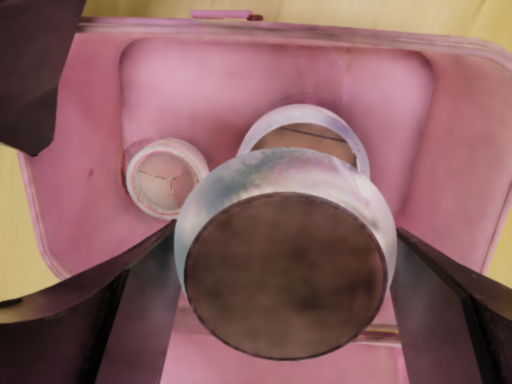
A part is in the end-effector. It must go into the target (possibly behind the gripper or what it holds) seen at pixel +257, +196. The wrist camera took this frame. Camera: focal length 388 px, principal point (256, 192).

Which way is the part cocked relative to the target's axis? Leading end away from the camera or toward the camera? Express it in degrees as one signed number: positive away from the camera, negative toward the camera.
0
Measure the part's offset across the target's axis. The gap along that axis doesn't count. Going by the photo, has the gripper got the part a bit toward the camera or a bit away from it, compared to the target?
A bit away from the camera, 10.9 mm.
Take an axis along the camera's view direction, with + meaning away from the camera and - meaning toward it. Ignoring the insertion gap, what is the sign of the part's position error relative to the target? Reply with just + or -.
+
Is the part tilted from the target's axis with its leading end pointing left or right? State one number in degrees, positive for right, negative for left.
-1
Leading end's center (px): (283, 253)
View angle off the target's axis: 24°
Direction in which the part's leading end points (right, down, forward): [0.05, -0.39, 0.92]
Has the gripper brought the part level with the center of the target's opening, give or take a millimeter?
No
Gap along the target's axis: 21.8 mm
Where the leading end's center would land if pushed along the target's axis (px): (283, 224)
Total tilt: 1°
